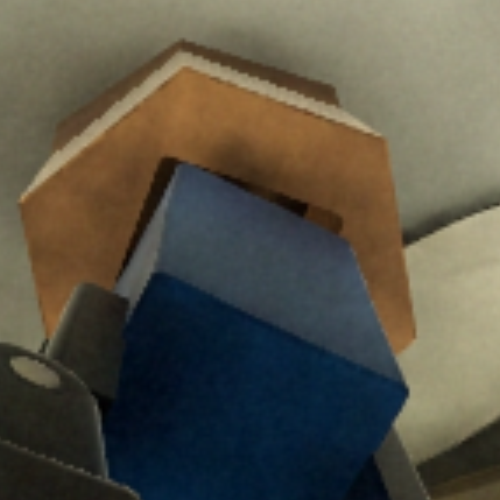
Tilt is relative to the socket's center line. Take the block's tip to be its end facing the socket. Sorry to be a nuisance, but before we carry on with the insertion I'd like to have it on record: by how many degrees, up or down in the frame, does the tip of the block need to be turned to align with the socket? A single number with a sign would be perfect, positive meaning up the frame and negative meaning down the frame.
-2°
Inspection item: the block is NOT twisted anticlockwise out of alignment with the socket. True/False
True
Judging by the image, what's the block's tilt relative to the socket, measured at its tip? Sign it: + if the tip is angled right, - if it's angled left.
3°
